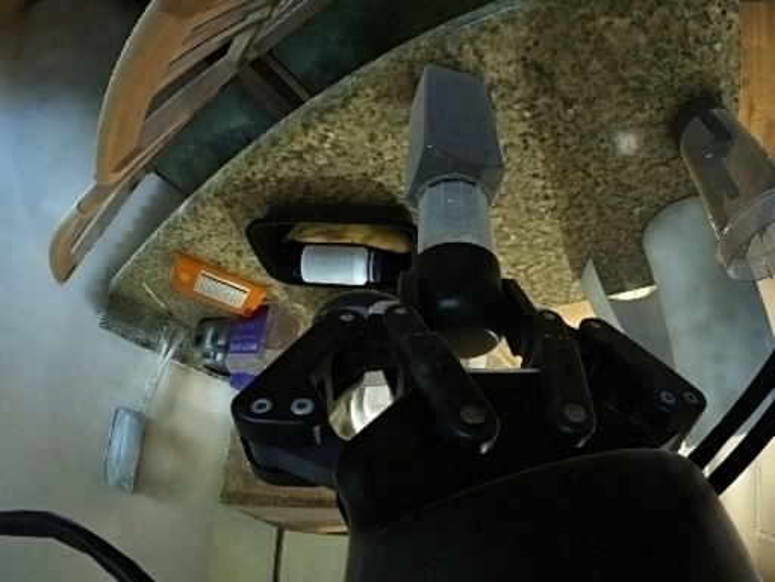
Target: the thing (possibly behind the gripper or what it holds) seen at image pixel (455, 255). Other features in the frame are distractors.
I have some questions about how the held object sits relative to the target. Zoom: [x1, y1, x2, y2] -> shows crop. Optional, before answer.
[350, 210, 550, 410]
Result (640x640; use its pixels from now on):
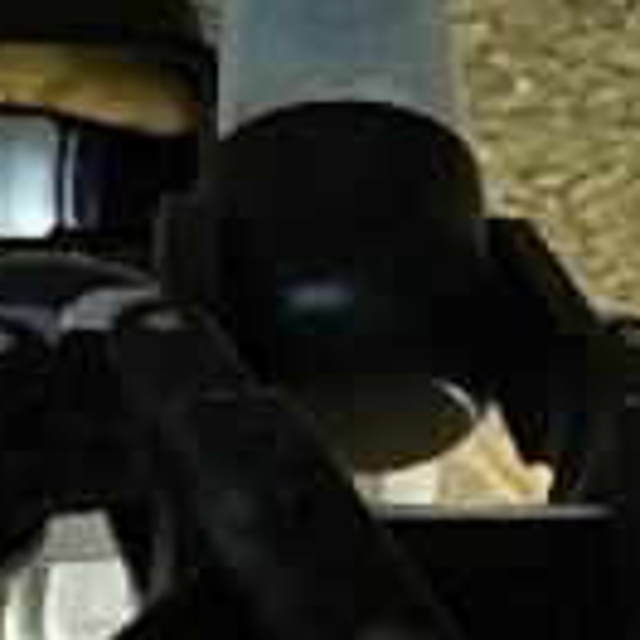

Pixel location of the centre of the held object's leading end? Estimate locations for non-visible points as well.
[339, 194]

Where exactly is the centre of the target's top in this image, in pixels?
[338, 143]

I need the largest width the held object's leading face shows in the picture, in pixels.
287 px

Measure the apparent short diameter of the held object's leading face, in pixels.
172 px

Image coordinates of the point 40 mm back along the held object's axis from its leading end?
[344, 423]

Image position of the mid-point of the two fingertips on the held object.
[340, 260]

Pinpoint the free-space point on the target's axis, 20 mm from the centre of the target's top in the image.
[340, 248]

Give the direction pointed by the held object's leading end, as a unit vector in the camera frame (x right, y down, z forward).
[0.08, -0.84, 0.54]

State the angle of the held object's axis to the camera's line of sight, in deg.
54 deg

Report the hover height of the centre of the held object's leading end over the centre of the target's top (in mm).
10.1 mm

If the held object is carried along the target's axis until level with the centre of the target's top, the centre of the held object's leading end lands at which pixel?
[337, 142]

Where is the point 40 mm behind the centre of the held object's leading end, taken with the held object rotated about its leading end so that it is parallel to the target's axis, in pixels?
[339, 429]

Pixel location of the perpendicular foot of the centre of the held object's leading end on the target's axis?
[339, 195]

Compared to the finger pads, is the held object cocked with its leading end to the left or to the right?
Right

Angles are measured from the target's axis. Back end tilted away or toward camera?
toward

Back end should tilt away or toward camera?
away

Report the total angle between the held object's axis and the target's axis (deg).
4 deg
